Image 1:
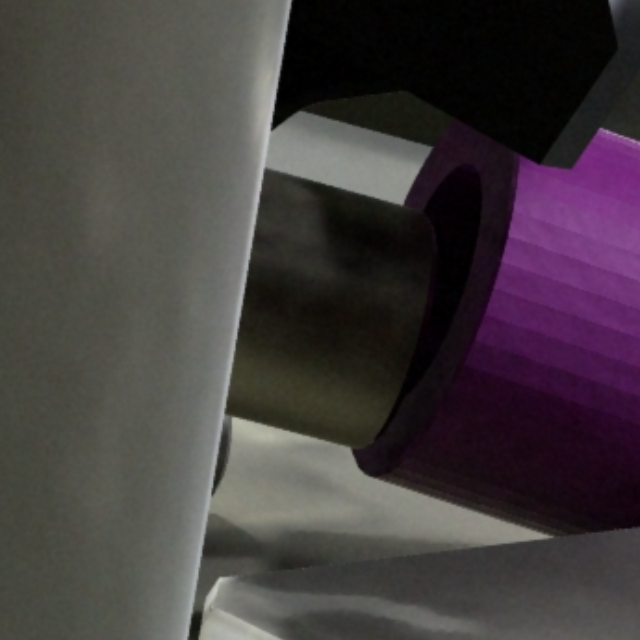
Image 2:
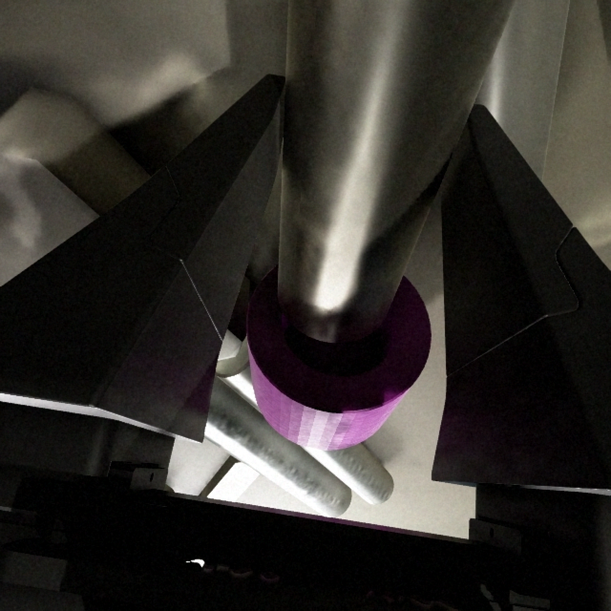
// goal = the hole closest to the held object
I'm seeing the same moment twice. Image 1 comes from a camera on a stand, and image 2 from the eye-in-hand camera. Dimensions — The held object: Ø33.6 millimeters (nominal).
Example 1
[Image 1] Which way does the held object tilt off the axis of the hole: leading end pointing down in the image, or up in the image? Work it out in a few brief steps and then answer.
Leading end at [396, 331]
10 mm back along its center line: [327, 312]
If it were straight, that would be at [328, 308]
The difference has a component of 4.5 px down in the image
At about 7.36 px/mm, that's 4.5 / 7.36 = 0.6 mm
Its tail end leans asin(0.6 / 10) = 3° that way, so its leading end points up in the image
So: Up

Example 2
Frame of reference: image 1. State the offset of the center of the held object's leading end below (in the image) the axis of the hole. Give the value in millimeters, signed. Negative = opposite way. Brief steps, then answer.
Leading end at [396, 331], hole at [428, 282]
Gap along the axis ≈ 2.2 mm
Pushed straight in, it lands at [410, 336]
Its miss has a component of 56.9 px down in the image
Scale that way ≈ 7.33 px/mm
Offset = 56.9 / 7.33 = 7.8 mm
So: 7.8

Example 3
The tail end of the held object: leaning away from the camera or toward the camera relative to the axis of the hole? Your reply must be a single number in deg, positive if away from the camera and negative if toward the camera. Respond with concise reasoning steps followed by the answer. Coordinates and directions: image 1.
Leading end at [396, 331]
10 mm back along its center line: [327, 312]
If it were straight, that would be at [328, 308]
The difference has a component of 0.5 px away from the camera
At about 1.9 px/mm, that's 0.5 / 1.9 = 0.3 mm
Its tail end leans asin(0.3 / 10) = 2° that way, so its leading end points toward the camera
So: 2
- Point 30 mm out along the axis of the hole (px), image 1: [226, 213]
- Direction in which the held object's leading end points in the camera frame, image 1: [0.94, 0.26, 0.21]
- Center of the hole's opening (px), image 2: [339, 321]
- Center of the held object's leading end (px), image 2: [333, 295]
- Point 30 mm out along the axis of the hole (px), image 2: [354, 264]
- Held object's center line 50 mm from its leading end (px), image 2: [361, 163]
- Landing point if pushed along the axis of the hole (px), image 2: [332, 299]

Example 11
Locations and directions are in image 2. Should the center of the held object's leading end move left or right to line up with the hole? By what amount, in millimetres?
Right, 3.6 mm

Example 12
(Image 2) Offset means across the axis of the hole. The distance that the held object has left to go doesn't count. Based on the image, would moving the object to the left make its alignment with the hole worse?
Yes
